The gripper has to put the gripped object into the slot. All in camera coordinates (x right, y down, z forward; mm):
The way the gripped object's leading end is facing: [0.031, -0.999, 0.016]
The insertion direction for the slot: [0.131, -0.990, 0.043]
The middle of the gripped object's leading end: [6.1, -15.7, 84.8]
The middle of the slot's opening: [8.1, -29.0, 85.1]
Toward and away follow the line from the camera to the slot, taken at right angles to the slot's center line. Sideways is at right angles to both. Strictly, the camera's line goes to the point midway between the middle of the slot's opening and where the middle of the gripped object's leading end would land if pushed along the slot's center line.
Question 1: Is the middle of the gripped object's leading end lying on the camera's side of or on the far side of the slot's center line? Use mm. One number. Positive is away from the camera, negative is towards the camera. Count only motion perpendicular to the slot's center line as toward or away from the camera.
+0.3

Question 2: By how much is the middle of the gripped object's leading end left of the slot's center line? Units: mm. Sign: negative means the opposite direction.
+0.2

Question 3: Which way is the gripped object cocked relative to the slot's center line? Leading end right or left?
Left

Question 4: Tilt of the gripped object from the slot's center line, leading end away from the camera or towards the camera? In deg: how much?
Towards, 2 degrees
